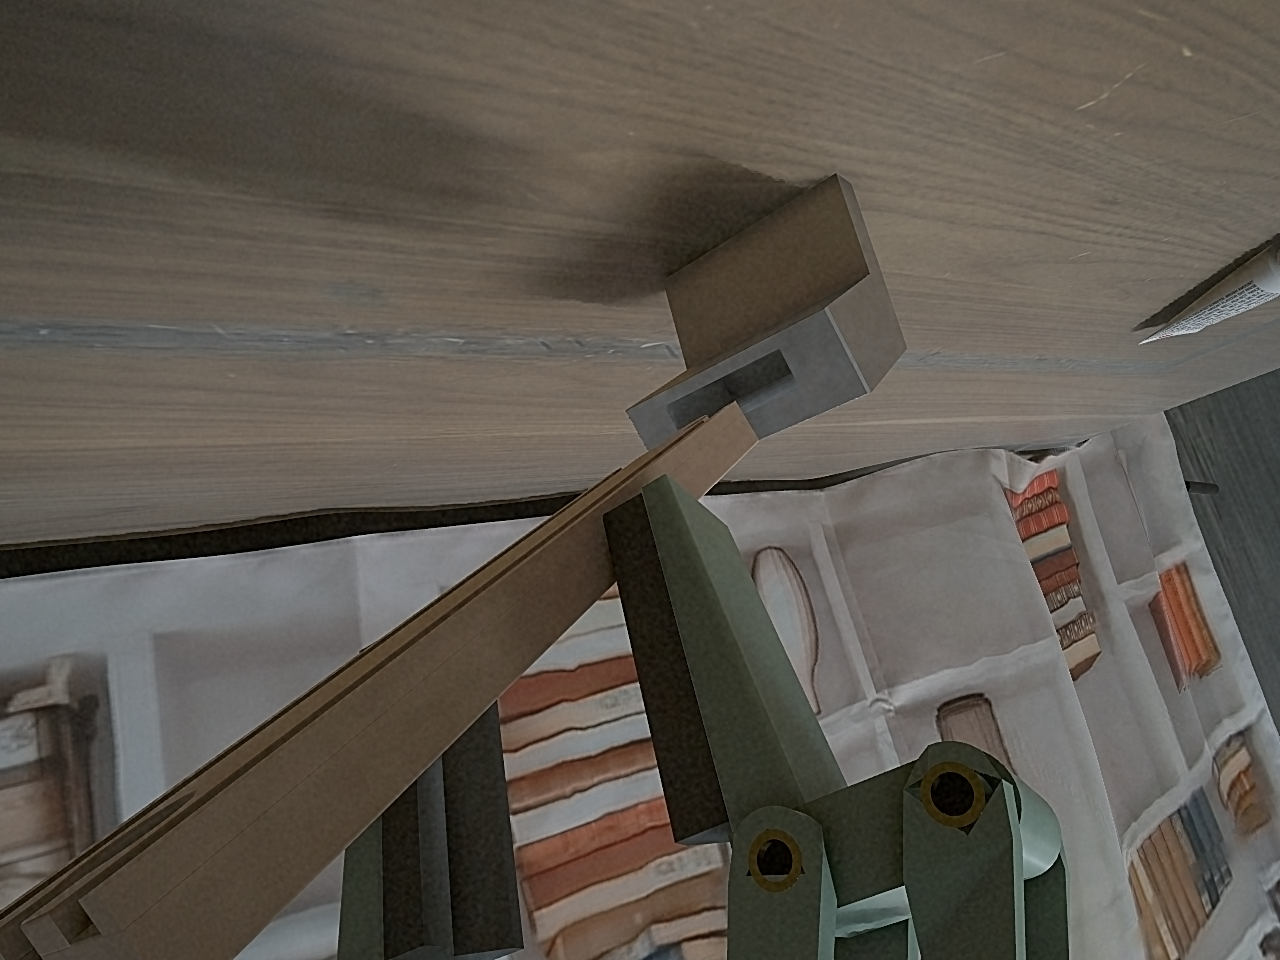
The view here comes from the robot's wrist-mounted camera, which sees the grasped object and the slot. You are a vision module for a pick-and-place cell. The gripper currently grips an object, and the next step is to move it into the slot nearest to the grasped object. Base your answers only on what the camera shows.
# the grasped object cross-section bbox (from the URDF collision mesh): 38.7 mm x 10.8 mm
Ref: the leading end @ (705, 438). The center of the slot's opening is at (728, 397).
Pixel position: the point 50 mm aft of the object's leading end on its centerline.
(623, 505)

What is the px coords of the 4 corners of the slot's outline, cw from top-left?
(664, 406), (779, 348), (800, 388), (683, 441)

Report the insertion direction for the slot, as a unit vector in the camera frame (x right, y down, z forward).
[0.47, -0.38, 0.80]

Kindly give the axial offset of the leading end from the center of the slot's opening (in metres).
0.0200 m

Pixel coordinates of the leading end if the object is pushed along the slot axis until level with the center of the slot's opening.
(734, 413)

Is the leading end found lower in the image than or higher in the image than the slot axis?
lower

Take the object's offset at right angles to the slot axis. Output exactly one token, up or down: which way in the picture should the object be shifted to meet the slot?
up

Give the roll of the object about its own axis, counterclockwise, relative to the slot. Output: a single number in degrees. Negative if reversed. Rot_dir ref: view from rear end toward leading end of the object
4

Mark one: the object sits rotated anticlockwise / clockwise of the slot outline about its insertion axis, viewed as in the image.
anticlockwise

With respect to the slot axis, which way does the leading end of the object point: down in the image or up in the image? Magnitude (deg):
down, 5 deg

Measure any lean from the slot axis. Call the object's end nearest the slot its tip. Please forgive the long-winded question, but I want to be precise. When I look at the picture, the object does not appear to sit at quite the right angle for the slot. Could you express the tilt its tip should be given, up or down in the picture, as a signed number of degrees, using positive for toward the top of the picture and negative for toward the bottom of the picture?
+5°

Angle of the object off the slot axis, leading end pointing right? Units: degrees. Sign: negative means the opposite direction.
-4

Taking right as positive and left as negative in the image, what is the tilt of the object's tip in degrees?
-4°
